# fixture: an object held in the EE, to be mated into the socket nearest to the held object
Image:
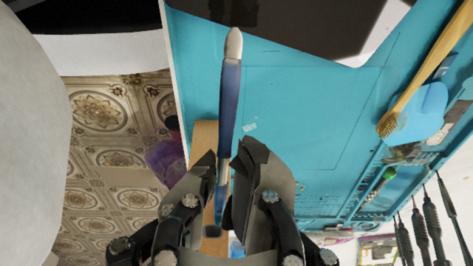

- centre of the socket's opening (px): (212, 231)
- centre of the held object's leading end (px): (217, 225)
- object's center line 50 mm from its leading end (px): (221, 181)
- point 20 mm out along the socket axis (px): (211, 219)
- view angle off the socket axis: 23°
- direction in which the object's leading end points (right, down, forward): [-0.09, 0.75, 0.65]
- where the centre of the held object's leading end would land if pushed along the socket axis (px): (217, 229)
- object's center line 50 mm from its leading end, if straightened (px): (215, 190)
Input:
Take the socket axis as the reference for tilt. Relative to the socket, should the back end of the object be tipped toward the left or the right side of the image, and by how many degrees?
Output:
Toward the left side, 4 degrees
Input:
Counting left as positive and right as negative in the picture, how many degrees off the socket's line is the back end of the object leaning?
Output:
-4°
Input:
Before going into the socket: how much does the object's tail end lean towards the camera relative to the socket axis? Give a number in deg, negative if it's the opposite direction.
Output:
-7
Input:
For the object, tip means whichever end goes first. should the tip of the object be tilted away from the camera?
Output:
yes
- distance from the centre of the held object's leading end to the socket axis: 4 mm
